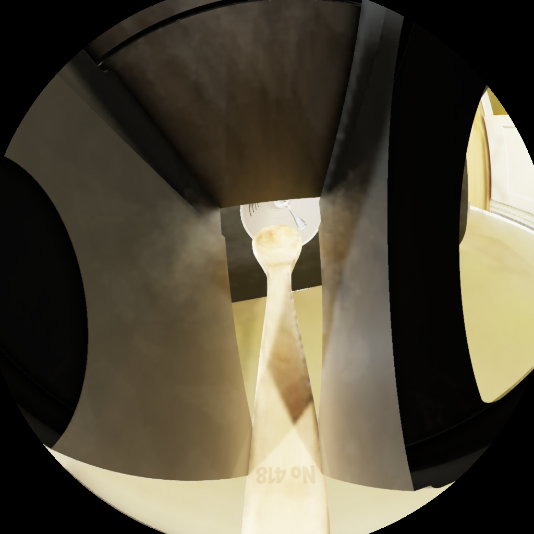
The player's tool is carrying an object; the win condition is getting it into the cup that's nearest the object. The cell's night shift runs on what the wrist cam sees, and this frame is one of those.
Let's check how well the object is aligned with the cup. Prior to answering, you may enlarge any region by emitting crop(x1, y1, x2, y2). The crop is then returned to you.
crop(180, 150, 370, 340)
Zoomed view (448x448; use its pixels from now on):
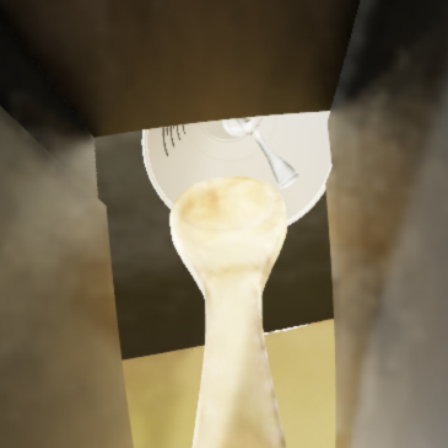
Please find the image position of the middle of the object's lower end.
(224, 182)
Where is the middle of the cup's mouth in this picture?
(242, 145)
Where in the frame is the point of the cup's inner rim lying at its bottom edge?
(239, 234)
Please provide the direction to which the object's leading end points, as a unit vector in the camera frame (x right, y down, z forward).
[0.02, -0.46, 0.89]
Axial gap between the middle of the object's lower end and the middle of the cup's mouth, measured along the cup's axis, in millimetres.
Unclear from nearly end-on: roughly 0 to 16 mm. A look from the side would settle it.
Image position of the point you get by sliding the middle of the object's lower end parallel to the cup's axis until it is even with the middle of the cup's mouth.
(224, 178)
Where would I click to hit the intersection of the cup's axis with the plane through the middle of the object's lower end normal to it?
(243, 148)
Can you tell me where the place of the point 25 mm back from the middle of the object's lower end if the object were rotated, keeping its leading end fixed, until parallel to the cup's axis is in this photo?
(226, 196)
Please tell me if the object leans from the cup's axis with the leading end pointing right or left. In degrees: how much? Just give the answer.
Right, 1°
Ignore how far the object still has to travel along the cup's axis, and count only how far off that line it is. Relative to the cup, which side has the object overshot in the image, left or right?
Left
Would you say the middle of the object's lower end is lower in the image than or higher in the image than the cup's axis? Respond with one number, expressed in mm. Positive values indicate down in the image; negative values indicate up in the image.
+17
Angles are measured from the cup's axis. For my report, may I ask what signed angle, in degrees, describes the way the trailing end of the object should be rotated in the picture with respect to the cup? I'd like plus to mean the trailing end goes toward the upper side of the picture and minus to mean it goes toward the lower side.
+2°
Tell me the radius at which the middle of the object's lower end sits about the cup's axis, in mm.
19 mm
